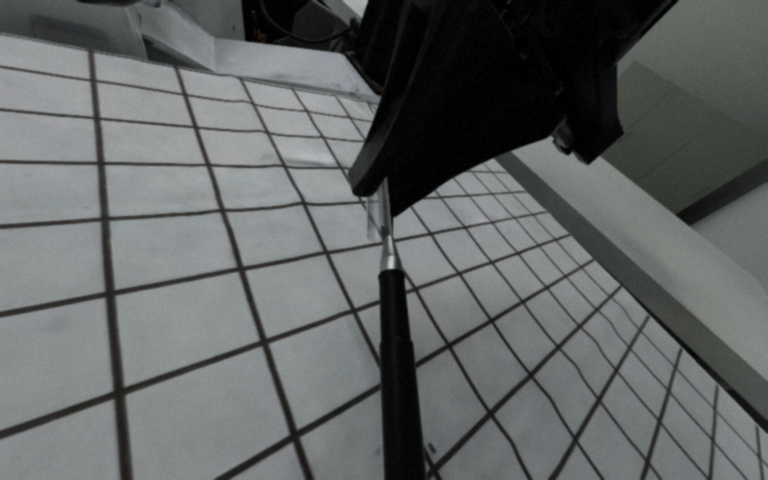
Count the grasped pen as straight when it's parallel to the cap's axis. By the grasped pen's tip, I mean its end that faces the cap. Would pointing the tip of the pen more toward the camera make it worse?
Yes

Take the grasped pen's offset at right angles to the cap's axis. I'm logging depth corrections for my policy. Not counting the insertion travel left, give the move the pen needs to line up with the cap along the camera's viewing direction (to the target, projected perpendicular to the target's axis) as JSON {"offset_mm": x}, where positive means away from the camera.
{"offset_mm": 5}

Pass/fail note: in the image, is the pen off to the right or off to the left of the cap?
Off to the right
